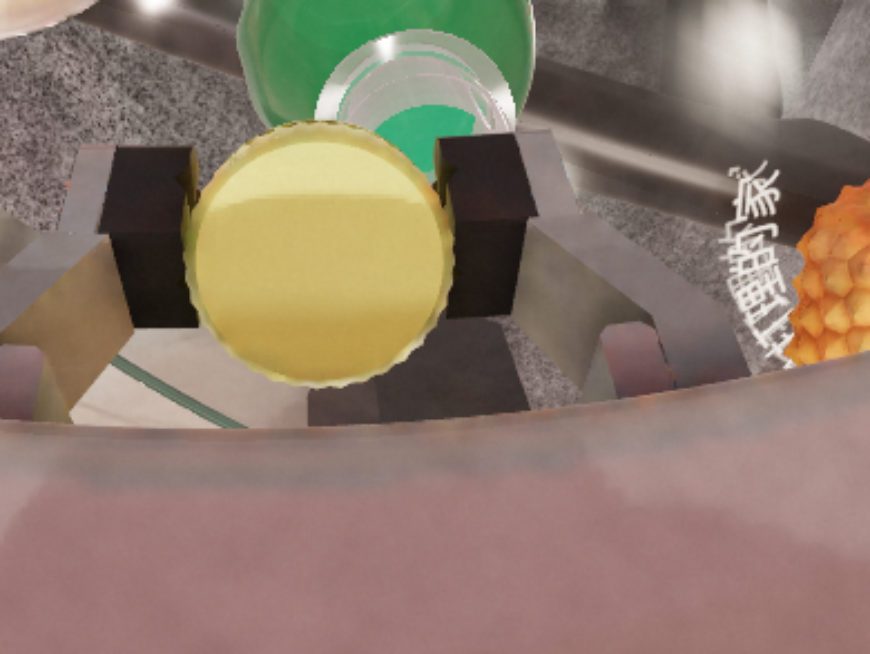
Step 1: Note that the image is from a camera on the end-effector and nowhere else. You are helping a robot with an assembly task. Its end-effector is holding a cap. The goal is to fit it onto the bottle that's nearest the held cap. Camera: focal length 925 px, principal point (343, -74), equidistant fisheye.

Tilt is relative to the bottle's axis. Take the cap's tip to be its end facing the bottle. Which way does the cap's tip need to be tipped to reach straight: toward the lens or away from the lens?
Toward the lens, by 20°.
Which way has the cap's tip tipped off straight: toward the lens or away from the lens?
Away from the lens, by 20°.
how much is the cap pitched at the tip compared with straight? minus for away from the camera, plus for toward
-20°
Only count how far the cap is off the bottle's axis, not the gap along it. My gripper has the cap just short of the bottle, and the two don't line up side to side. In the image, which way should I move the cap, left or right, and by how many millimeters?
Right, 16.4 mm
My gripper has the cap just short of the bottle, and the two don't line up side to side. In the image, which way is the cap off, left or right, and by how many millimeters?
Left, 16.4 mm
